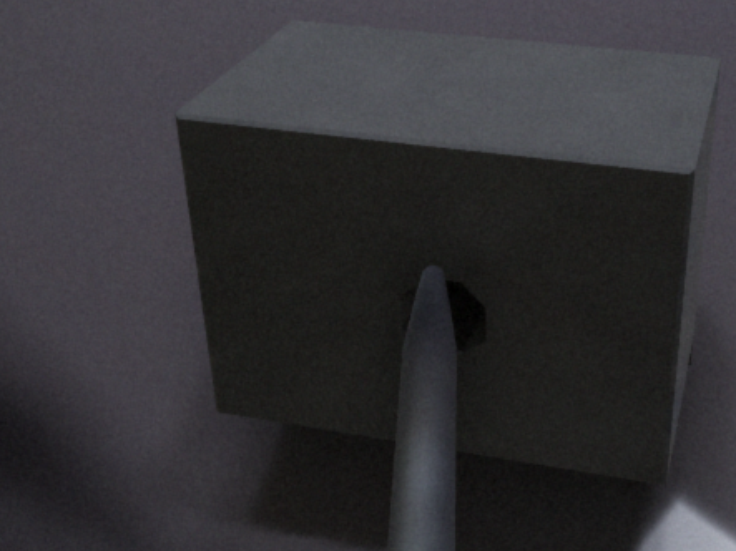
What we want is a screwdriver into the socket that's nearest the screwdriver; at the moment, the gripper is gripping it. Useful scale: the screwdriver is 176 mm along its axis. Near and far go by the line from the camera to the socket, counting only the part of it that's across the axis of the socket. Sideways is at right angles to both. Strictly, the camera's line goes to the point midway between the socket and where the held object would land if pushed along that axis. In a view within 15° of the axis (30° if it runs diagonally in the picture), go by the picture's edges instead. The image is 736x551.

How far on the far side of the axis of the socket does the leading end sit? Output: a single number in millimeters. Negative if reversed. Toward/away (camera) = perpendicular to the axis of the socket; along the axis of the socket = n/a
-8.5
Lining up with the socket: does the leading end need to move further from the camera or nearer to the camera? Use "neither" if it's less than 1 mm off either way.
Further
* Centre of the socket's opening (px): (443, 318)
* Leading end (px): (433, 272)
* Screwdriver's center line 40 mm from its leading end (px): (424, 492)
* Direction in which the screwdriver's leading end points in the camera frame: [-0.04, -0.49, 0.87]
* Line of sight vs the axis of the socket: 37°
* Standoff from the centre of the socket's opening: 4.0 mm
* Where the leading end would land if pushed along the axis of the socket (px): (442, 257)
